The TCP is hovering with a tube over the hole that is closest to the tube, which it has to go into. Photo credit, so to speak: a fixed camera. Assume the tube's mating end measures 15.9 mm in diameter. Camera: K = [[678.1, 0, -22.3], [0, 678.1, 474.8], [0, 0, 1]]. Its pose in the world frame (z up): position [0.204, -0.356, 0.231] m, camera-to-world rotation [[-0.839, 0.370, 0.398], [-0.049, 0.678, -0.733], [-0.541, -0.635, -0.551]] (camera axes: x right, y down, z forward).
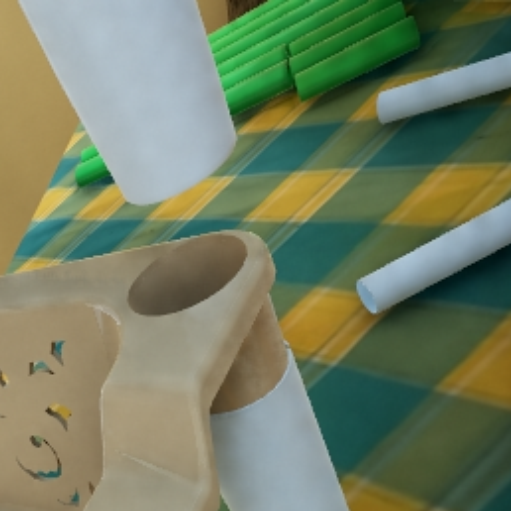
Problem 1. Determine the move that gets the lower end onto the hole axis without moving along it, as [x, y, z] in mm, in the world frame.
[4.6, 7.5, 0.0]
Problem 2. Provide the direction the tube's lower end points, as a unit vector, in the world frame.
[0.00, 0.01, -1.00]
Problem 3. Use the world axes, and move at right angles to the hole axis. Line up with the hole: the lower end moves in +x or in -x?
+x
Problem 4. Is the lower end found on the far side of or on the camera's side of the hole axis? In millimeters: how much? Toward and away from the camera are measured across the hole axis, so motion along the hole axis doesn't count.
7.5 mm to the far side
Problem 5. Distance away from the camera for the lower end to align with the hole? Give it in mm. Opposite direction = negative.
-7.5
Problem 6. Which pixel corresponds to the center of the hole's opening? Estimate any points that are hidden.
(184, 275)
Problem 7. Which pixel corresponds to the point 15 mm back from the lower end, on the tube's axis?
(131, 57)
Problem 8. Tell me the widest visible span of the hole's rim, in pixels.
132
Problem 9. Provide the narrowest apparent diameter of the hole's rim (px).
60
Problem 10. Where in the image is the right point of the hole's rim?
(245, 243)
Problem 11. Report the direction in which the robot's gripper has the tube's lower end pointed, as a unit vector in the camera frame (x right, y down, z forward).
[0.54, 0.64, 0.54]
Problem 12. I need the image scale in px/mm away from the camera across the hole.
3.7
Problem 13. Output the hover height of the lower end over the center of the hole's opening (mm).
10.2
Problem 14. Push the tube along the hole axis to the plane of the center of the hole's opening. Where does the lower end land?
(207, 234)
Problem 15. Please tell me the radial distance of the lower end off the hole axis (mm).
8.8
